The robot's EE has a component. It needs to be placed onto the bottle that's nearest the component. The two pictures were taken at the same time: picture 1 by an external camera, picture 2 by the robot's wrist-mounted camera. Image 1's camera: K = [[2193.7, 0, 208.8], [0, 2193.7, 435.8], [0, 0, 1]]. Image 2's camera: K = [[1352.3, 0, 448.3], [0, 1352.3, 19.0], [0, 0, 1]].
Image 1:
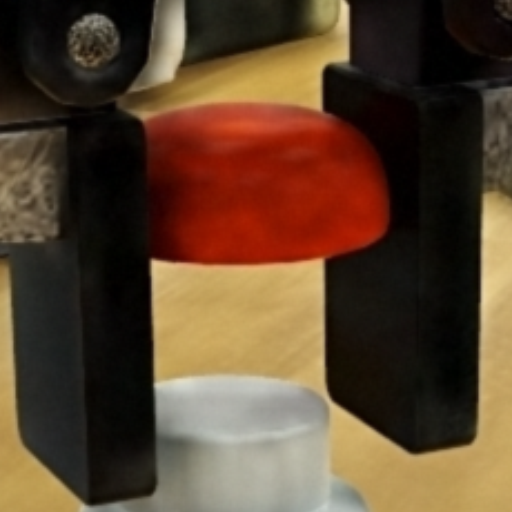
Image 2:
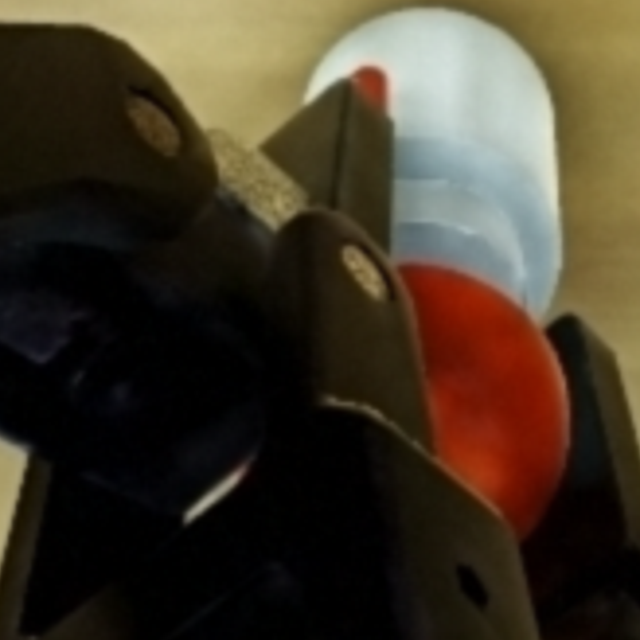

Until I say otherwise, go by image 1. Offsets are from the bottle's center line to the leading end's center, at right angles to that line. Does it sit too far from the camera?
Yes.
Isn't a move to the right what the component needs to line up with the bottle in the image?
No
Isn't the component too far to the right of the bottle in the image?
Yes
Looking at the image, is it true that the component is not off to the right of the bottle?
No
